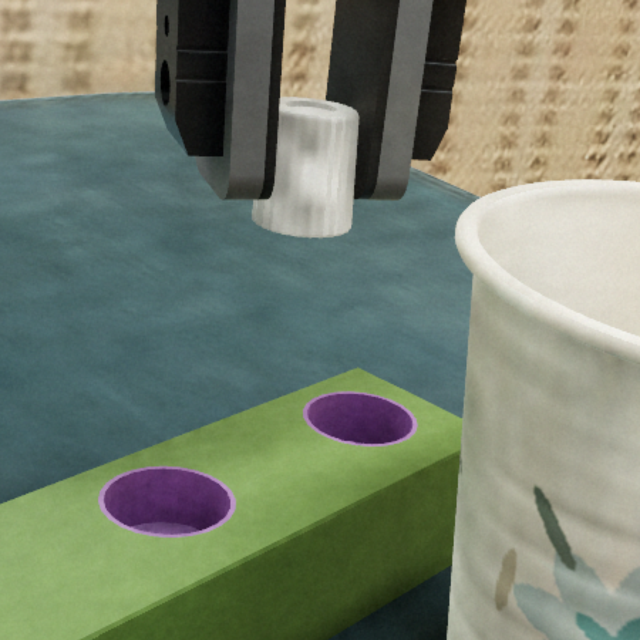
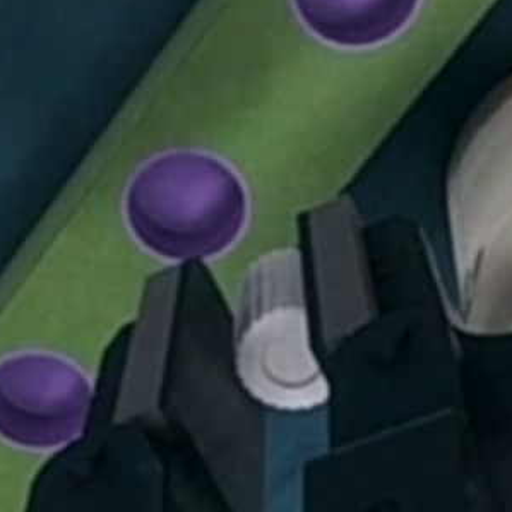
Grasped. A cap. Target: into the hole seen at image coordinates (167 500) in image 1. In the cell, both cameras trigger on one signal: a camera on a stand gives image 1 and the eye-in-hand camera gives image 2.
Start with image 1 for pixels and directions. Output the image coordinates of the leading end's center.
(301, 224)
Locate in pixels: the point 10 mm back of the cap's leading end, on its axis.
(307, 159)
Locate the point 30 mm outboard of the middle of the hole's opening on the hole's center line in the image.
(179, 332)
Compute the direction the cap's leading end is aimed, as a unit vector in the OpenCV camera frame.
[-0.13, 0.91, 0.39]
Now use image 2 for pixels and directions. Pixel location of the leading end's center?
(291, 298)
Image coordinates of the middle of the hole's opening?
(186, 207)
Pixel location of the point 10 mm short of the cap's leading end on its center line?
(292, 331)
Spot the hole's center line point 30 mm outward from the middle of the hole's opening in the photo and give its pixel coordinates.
(179, 291)
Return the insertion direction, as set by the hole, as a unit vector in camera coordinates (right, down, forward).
[-0.04, -0.41, 0.91]
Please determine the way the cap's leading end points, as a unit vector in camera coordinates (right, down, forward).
[-0.01, -0.35, 0.94]
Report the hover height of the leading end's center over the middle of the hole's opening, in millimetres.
47.4
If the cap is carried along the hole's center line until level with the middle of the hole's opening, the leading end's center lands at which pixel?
(279, 162)
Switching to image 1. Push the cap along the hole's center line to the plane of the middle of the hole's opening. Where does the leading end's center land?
(272, 489)
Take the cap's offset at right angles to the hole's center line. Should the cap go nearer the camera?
Yes
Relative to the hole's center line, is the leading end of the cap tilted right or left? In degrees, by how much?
1° right
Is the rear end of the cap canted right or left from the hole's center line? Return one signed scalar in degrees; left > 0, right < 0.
1
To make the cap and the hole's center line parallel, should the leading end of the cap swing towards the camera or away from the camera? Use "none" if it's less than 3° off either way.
away
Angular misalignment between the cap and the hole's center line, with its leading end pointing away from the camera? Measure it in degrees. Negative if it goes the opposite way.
-4
